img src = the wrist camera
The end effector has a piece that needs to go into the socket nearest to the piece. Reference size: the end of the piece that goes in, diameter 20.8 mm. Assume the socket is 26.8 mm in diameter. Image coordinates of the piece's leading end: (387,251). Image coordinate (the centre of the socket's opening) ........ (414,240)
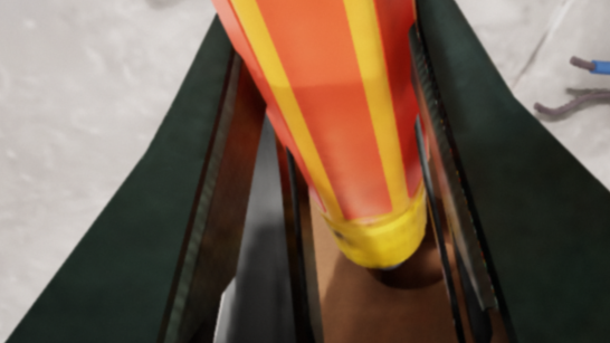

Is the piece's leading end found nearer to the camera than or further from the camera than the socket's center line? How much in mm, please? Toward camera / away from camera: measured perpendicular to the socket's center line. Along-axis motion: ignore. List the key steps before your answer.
Leading end at (387,251), socket at (414,240)
Gap along the axis ≈ 1.2 mm
Pushed straight in, it lands at (388,253)
Its miss has a component of 4.3 px nearer to the camera
Scale that way ≈ 3.44 px/mm
Offset = 4.3 / 3.44 = 1.2 mm
Final answer: 1.2 mm nearer

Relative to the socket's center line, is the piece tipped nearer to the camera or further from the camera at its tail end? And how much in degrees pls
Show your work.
If it were straight, the piece would be seen about 34° from end-on
It's seen about 24° from end-on
Its tail end leans 34 - 24 = 10° nearer to the camera, so its leading end points further from the camera
Final answer: 10° nearer

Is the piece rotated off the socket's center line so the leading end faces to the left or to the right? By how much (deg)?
3° left
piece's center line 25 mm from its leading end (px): (373,202)
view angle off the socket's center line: 34°
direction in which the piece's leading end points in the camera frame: [0.07, 0.44, 0.89]
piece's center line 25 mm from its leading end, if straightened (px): (362,187)
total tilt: 10°
